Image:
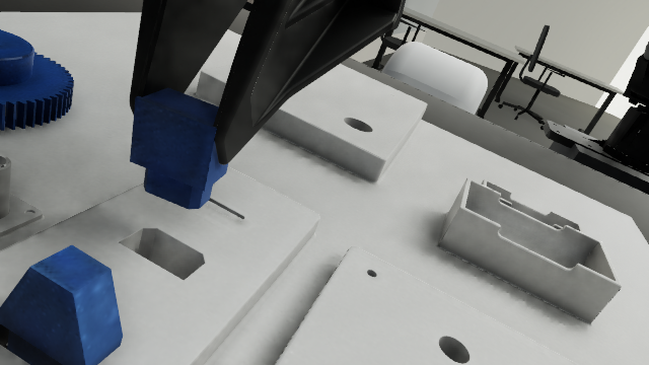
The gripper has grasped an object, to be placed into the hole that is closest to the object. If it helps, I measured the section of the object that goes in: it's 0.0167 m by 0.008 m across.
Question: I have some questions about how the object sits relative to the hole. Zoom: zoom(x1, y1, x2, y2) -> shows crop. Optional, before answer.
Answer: zoom(40, 30, 320, 310)
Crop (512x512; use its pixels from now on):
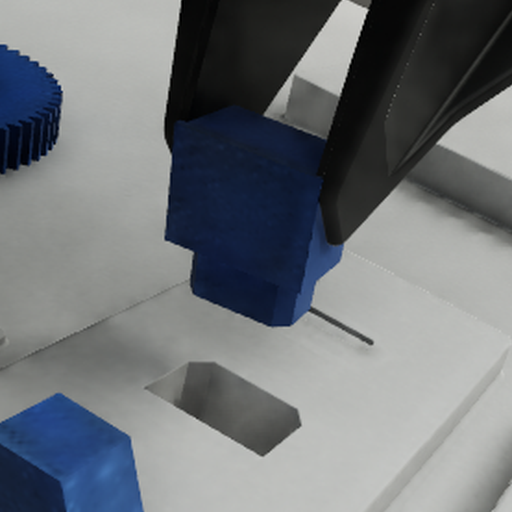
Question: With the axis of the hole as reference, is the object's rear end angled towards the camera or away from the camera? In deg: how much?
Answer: towards, 1 degree
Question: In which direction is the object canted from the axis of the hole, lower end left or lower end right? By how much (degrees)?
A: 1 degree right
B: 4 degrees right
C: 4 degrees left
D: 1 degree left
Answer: B
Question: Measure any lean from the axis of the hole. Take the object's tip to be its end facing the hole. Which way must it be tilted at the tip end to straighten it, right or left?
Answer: left
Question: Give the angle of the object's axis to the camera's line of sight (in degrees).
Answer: 56 degrees
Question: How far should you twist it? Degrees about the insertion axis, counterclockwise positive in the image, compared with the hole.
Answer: -5
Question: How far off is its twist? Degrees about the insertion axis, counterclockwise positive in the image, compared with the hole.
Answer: +5
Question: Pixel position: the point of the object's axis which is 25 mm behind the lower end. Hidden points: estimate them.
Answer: (270, 143)
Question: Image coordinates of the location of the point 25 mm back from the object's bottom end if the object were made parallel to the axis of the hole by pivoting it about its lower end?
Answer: (283, 145)
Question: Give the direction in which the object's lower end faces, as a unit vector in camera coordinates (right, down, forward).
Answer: [-0.28, 0.84, 0.47]
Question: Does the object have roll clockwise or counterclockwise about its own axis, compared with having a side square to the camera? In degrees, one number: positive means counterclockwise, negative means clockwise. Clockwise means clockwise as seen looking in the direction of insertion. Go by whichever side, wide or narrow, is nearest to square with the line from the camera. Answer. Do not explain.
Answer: -27
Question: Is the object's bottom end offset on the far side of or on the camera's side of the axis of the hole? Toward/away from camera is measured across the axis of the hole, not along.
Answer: far side
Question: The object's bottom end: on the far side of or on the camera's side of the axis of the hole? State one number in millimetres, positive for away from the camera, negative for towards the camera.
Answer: 9.3
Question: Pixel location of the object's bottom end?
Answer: (246, 299)
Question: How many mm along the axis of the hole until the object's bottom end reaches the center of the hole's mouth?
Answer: 11.6 mm
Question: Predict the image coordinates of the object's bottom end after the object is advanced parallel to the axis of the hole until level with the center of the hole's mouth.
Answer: (232, 362)
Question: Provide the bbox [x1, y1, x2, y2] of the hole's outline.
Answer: [146, 361, 299, 454]
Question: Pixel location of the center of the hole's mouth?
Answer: (229, 402)
